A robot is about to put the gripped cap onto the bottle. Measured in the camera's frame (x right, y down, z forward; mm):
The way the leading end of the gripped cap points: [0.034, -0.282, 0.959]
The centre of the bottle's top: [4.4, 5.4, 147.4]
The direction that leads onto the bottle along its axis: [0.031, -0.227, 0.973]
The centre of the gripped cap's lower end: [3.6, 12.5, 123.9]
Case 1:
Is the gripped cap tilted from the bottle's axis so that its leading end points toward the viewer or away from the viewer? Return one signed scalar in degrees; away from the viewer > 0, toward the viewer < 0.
-3

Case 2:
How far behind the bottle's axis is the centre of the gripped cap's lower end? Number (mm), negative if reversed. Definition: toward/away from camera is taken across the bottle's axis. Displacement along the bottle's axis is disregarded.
2

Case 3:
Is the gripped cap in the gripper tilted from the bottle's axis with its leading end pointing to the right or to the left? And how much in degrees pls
0°
